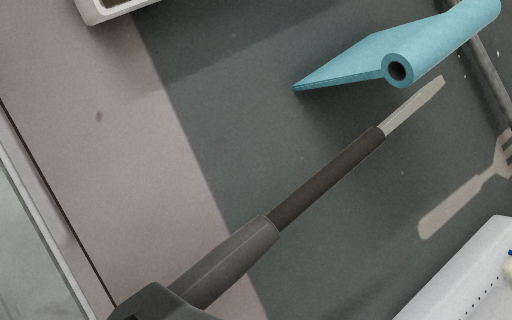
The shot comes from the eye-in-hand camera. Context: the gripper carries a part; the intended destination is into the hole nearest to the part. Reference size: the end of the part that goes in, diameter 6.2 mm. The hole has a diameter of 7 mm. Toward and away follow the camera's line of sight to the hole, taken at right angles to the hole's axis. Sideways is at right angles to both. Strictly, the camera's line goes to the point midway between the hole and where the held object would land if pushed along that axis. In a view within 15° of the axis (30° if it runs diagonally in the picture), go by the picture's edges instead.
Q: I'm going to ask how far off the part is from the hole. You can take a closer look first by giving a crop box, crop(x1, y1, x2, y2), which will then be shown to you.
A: crop(292, 0, 512, 220)
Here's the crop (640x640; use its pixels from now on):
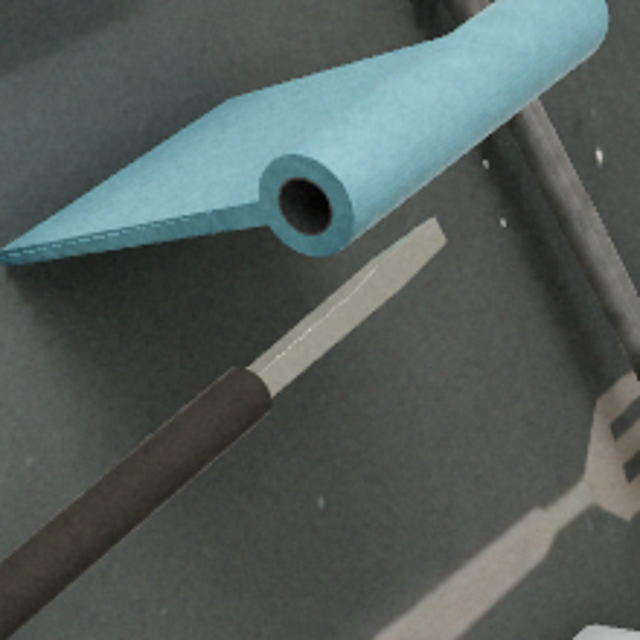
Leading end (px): (439, 229)
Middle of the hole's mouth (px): (304, 206)
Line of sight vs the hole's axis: 44.7°
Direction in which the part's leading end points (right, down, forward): [0.76, -0.62, 0.20]
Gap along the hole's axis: 0.8 mm
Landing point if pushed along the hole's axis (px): (443, 225)
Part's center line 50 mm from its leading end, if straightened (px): (142, 471)

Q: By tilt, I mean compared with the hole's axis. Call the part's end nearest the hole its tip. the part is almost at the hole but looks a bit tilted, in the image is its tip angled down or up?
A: its tip is angled up.

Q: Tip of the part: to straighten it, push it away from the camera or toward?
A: Away

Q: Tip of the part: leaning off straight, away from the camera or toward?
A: Toward

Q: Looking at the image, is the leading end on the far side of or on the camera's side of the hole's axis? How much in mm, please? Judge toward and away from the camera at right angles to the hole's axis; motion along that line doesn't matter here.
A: Camera's side, 13.8 mm

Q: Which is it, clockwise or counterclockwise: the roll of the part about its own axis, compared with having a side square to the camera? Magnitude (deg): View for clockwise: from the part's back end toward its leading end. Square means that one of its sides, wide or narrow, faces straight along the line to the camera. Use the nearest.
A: Clockwise, 26.2°
